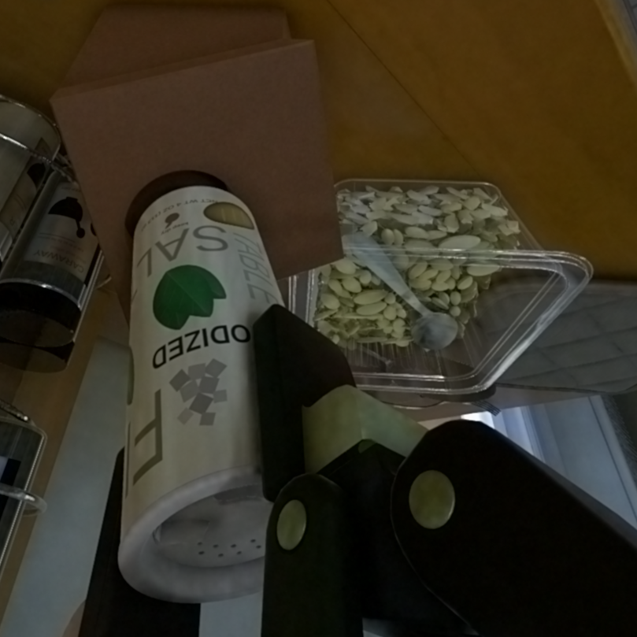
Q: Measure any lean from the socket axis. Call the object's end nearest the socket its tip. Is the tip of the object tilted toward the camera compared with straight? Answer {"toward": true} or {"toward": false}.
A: {"toward": true}
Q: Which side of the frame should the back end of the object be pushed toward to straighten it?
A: Right
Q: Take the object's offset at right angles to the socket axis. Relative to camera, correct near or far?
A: Near
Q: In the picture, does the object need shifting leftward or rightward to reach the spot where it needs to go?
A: It needs shifting leftward.
